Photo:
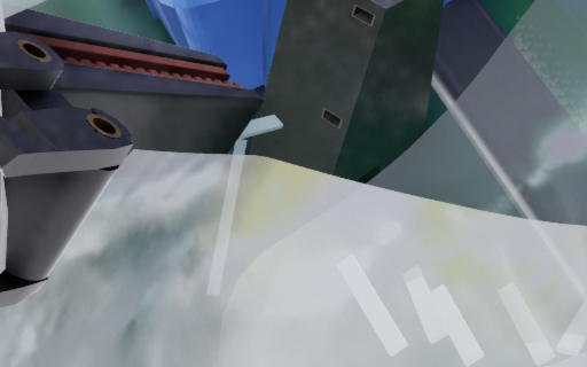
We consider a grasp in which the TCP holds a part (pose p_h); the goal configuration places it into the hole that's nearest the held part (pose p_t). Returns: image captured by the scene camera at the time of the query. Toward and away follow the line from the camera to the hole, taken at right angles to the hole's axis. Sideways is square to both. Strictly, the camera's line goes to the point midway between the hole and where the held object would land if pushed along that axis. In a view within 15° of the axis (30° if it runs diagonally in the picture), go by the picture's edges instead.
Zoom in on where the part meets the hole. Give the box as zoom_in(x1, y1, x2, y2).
zoom_in(220, 20, 380, 180)
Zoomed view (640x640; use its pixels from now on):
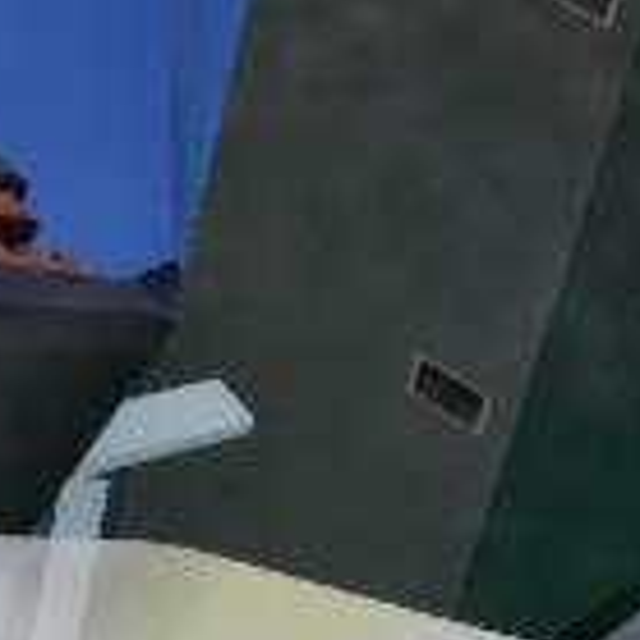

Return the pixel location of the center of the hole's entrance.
(448, 394)

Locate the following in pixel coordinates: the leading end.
(231, 406)

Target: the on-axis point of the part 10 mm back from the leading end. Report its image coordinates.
(142, 428)

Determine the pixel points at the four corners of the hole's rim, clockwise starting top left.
(422, 359), (485, 397), (475, 430), (412, 392)

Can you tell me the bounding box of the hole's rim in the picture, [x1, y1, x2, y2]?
[412, 359, 485, 430]

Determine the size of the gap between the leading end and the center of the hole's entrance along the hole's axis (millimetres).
20.9

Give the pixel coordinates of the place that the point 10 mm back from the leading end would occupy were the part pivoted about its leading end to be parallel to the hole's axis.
(145, 456)

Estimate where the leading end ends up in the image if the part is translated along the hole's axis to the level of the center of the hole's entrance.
(396, 310)

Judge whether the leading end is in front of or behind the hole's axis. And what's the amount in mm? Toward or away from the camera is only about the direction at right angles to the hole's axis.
0.1 mm behind

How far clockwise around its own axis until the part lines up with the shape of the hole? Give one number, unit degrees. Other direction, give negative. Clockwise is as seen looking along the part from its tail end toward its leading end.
-15

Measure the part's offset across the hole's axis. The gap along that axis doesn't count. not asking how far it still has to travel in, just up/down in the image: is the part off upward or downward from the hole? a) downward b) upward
b

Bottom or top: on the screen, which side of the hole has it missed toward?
top

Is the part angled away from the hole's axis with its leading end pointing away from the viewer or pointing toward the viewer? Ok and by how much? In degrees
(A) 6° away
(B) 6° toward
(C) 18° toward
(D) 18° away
A

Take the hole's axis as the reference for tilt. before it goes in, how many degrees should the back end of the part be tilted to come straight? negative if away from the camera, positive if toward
-6°

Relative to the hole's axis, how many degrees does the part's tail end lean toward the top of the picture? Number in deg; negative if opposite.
+10

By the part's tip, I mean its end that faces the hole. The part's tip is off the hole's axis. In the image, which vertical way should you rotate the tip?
Up
